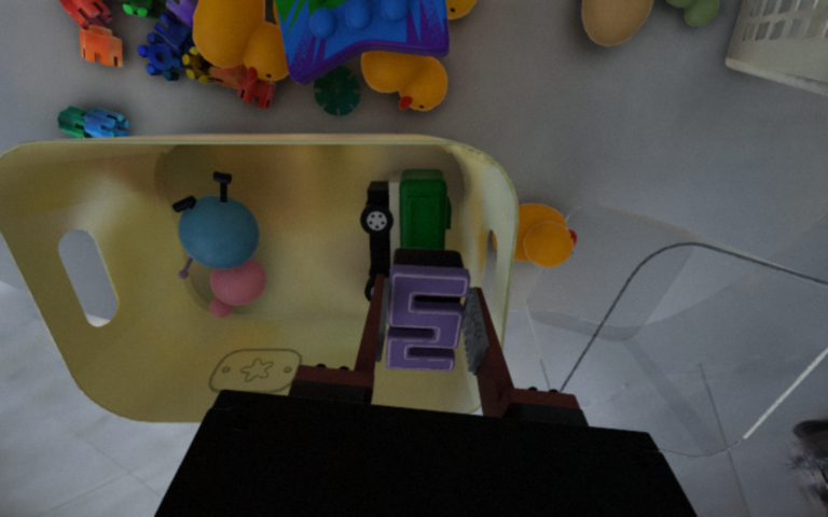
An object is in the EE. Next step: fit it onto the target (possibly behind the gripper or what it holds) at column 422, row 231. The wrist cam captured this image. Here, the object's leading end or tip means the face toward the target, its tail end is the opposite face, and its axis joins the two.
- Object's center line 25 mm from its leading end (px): [424, 320]
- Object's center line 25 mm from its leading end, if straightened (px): [423, 316]

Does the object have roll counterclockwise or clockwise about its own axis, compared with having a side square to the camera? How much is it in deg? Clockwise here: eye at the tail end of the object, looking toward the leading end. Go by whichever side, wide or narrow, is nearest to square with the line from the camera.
Clockwise, 8°
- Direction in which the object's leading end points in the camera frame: [-0.02, -0.52, 0.85]

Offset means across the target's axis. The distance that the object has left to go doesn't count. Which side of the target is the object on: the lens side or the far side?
the far side
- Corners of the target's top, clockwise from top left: [406, 196], [439, 196], [437, 264], [406, 264]
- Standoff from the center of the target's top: 26 mm
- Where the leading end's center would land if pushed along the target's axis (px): [422, 273]
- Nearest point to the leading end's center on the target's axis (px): [423, 248]

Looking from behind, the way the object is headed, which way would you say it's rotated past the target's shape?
Clockwise.

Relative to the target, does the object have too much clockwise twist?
Yes.
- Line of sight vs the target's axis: 21°
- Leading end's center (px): [422, 293]

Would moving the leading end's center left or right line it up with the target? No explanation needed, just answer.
Right

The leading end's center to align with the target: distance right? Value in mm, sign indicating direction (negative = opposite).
+2

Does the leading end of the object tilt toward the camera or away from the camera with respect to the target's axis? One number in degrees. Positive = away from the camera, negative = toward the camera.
-7

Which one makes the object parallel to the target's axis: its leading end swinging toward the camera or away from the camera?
Away

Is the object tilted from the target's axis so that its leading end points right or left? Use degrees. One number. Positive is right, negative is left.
-1
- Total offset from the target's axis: 29 mm
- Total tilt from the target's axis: 7°
